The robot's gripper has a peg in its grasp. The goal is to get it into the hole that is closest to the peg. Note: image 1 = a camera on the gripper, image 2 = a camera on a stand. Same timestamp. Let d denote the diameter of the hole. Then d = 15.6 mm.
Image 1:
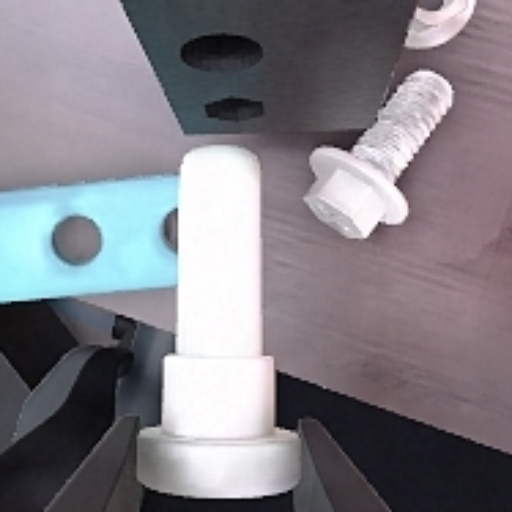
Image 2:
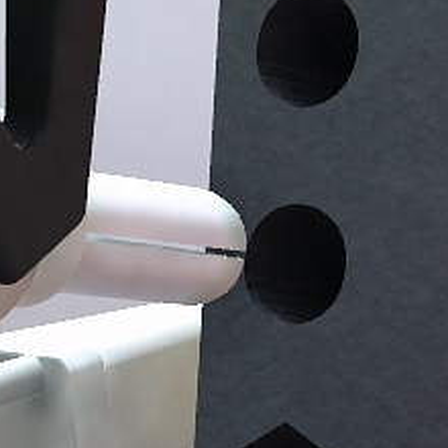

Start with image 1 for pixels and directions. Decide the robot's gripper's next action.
It's lined up and straight, so slide it straight in.
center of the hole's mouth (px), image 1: [221, 54]
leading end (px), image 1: [220, 154]
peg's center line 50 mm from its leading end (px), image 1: [218, 445]
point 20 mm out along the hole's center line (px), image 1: [221, 156]
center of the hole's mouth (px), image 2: [294, 264]
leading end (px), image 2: [206, 248]
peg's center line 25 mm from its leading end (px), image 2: [82, 233]
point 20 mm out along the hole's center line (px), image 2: [204, 251]
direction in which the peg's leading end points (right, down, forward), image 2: [0.58, 0.05, 0.81]
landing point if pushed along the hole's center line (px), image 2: [294, 261]
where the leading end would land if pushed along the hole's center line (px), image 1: [220, 53]

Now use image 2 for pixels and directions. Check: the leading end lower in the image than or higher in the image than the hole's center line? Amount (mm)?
higher, 0.4 mm
